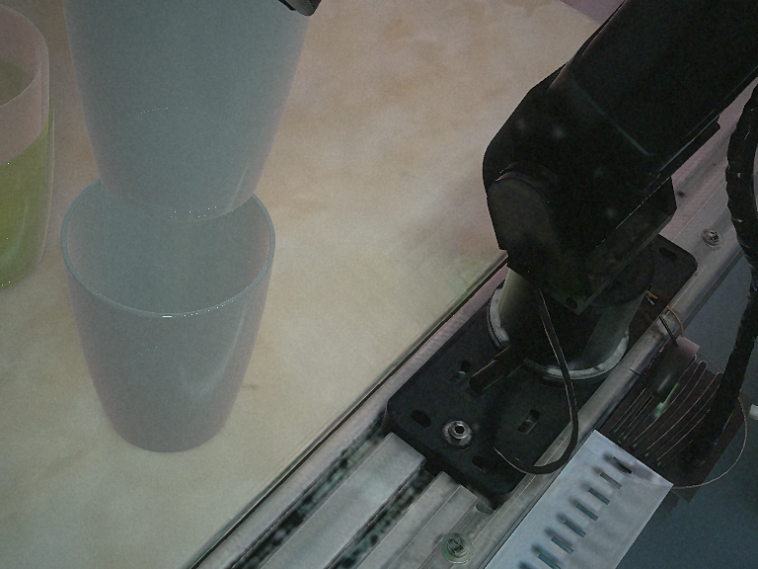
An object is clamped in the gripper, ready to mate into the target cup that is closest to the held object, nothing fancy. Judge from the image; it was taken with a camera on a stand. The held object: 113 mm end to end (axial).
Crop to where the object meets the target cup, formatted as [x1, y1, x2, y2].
[0, 0, 450, 450]
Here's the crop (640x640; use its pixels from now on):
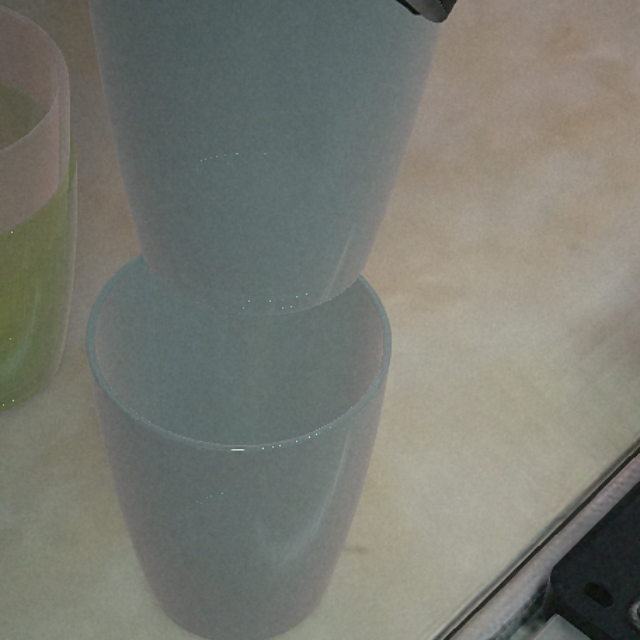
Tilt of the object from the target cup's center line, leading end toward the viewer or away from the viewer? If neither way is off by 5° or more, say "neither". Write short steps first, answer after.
If it were straight, the object would be seen about 45° from end-on
It's seen about 48° from end-on
Its top leans 48 - 45 = 3° away from the viewer, so its leading end points toward the viewer
Answer: neither
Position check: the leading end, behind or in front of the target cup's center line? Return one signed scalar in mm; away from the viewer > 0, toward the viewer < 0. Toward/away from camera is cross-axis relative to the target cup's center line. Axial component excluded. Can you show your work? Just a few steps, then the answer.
Leading end at (255, 236), target cup at (241, 331)
Gap along the axis ≈ 33.0 mm
Pushed straight in, it lands at (253, 325)
Its miss has a component of 7.1 px away from the viewer
Scale that way ≈ 2.78 px/mm
Offset = 7.1 / 2.78 = 2.6 mm
Answer: +2.6
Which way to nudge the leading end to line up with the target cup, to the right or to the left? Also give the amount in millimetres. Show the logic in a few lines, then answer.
Leading end at (255, 236), target cup at (241, 331)
Gap along the axis ≈ 33.0 mm
Pushed straight in, it lands at (253, 325)
Its miss has a component of 12.0 px to the right
Scale that way ≈ 3.81 px/mm
Offset = 12.0 / 3.81 = 3.1 mm
Answer: 3.1 mm left
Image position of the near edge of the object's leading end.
(254, 318)
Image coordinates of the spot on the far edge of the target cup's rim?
(243, 231)
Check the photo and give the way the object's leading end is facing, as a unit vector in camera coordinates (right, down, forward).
[-0.17, 0.67, 0.73]
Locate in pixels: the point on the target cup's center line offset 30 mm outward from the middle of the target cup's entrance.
(242, 252)
